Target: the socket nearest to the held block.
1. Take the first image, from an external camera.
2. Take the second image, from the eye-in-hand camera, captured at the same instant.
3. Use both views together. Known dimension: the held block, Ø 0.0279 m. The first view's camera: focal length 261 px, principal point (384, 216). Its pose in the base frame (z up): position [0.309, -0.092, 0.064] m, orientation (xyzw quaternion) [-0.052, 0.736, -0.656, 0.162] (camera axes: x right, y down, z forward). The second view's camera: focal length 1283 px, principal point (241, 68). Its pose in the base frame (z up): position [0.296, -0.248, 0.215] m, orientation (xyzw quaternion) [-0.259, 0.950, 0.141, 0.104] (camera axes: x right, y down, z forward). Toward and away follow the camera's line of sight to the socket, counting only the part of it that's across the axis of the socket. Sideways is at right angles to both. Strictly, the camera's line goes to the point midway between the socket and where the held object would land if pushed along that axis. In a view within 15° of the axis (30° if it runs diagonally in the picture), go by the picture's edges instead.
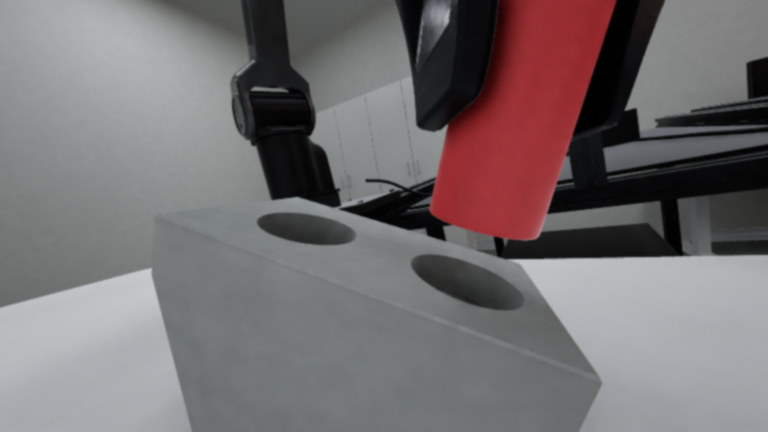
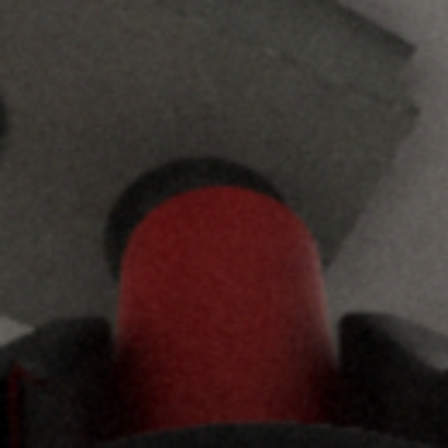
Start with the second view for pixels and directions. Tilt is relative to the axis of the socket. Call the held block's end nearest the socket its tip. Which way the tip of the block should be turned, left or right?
It should be turned to the left.

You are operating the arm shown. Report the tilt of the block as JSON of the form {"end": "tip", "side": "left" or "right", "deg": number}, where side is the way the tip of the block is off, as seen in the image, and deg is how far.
{"end": "tip", "side": "right", "deg": 3.7}

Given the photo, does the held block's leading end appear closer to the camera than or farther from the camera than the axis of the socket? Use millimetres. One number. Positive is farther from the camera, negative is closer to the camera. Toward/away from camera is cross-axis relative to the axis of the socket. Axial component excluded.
-3.9
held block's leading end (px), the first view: (480, 222)
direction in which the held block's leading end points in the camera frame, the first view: [-0.17, 0.96, 0.24]
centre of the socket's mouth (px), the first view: (464, 277)
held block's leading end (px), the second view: (221, 269)
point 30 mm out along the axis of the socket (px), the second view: (214, 362)
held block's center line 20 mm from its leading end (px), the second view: (224, 358)
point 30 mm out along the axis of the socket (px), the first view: (501, 163)
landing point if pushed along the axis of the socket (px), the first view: (464, 271)

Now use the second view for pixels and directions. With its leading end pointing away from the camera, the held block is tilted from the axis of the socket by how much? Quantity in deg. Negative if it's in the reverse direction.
-0.6
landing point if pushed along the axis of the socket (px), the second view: (213, 217)
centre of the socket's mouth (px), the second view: (199, 241)
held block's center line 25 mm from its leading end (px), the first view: (506, 125)

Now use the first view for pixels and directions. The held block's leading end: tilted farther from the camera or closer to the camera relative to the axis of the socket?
farther

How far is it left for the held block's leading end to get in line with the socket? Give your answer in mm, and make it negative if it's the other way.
-0.5

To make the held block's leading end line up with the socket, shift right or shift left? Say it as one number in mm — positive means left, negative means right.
-0.5

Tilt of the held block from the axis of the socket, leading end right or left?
right

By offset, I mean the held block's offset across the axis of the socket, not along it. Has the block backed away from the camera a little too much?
Yes
